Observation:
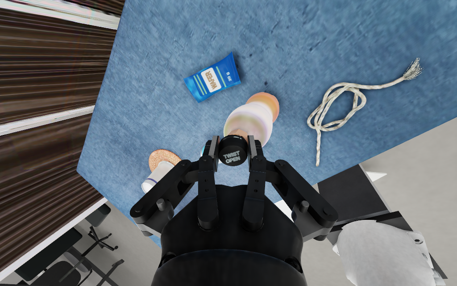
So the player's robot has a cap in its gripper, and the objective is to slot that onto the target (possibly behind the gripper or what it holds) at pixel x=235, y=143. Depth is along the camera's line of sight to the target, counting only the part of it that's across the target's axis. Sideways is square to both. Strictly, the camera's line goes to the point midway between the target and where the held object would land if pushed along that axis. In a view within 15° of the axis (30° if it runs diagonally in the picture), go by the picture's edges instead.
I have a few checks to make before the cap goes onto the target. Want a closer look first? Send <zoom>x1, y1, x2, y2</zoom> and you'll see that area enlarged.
<zoom>190, 100, 290, 200</zoom>
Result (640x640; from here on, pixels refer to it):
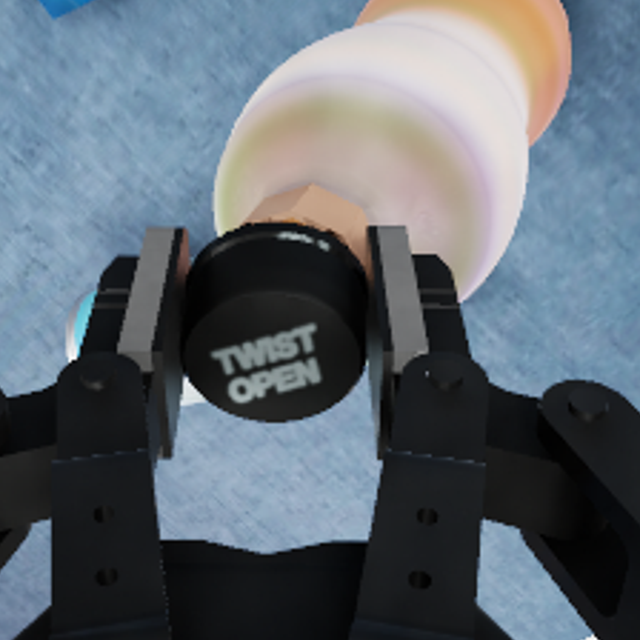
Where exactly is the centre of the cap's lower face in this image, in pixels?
x=276, y=296
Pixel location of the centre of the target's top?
x=291, y=278
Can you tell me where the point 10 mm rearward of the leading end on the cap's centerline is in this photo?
x=275, y=333
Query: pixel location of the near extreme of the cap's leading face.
x=323, y=231
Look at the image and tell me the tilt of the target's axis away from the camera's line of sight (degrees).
31
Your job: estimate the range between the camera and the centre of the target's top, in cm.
19.3 cm
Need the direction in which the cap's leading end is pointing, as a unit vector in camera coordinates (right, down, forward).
[0.04, -0.63, 0.78]
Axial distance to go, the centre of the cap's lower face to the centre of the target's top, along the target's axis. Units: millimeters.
8.7 mm
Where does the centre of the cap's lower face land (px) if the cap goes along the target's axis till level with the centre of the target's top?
x=291, y=275
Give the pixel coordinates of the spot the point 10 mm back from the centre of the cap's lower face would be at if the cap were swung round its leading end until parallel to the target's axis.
x=258, y=322
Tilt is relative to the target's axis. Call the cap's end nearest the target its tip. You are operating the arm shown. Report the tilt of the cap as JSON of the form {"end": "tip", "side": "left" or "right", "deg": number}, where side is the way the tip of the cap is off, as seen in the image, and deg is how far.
{"end": "tip", "side": "left", "deg": 20}
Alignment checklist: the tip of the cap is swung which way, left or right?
left
